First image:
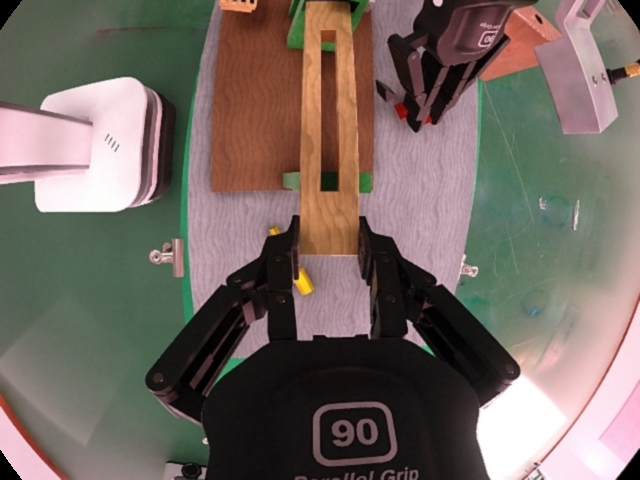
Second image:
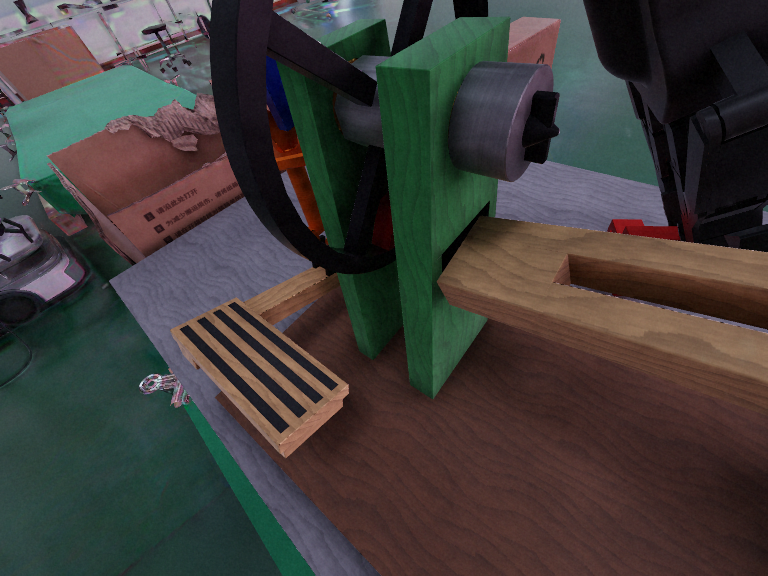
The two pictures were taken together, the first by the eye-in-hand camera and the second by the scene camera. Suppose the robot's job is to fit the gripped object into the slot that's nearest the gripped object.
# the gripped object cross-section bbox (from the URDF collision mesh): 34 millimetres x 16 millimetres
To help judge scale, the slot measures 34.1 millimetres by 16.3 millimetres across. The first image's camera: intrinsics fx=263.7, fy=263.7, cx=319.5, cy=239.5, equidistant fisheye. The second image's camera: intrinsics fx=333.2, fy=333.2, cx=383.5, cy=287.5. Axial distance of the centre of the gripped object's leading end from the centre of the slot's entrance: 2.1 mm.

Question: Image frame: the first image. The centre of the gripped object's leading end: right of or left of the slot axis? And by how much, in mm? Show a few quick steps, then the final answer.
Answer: Leading end at (327, 7), slot at (335, 4)
Gap along the axis ≈ 2.1 mm
Pushed straight in, it lands at (327, 5)
Its miss has a component of 7.9 px left
Scale that way ≈ 1.24 px/mm
Offset = 7.9 / 1.24 = 6.4 mm
So: 6.4 mm left
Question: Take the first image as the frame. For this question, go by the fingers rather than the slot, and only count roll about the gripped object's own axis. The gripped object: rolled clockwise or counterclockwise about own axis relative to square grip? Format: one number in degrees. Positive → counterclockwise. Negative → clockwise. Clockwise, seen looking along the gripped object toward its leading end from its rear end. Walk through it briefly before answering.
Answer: Across its leading end, its midline runs from (306, 7) to (348, 7)
Square in the fingers, that would run from (306, 7) to (348, 8)
So it's rolled about 2° counterclockwise
So: 2
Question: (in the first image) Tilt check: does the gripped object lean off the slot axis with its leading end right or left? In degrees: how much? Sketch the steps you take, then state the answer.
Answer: Leading end at (327, 7)
50 mm back along its center line: (328, 48)
If it were straight, that would be at (327, 56)
The difference has a component of 1.3 px right
At about 1.36 px/mm, that's 1.3 / 1.36 = 1.0 mm
Its rear end leans asin(1.0 / 50) = 1° that way, so its leading end points left
So: 1 degree left
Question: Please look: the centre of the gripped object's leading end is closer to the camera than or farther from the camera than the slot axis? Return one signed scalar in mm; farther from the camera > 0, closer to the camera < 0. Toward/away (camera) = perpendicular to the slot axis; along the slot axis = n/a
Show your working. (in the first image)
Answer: The first image: leading end at (327, 7), slot at (335, 4)
The second image: leading end at (463, 259), slot at (467, 243)
Let g be the gap along the axis, d the offset away from the first image's camera, and s the offset to the right in the first image
s ≈ -6.4 mm
In the first image it looks 2.7 mm out along the axis: 0.79 g + 0.61 d + 0.01 s = 2.7
In the second image it looks 6.4 mm across the axis (down is positive): 0.52 d - 0.85 s = 6.4
Solving: g = 2.1 mm, d = 1.8 mm
So: 1.8
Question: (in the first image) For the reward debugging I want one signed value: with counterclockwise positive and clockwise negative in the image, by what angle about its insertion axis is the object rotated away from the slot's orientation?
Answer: 12°
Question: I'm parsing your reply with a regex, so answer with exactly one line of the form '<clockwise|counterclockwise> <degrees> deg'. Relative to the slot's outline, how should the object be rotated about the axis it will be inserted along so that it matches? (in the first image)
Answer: clockwise 12 deg
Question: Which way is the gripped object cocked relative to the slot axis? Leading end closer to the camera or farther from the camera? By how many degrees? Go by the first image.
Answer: 13 degrees farther
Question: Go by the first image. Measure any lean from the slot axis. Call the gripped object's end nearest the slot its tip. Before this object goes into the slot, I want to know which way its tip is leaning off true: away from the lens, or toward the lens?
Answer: Away from the lens
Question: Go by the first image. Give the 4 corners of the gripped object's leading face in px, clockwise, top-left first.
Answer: (305, 1), (349, 1), (347, 14), (307, 14)
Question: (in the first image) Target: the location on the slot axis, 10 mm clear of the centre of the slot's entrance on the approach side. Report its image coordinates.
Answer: (335, 13)
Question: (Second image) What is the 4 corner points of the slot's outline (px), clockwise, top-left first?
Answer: (489, 201), (486, 233), (443, 285), (442, 254)
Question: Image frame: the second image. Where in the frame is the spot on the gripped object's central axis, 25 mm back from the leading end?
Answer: (526, 274)
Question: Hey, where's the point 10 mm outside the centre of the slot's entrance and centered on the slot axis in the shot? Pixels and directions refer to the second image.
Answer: (490, 251)
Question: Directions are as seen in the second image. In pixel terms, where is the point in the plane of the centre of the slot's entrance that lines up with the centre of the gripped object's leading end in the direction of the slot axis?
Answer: (459, 258)
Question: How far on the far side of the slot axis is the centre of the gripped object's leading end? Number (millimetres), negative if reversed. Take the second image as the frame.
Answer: -1.6
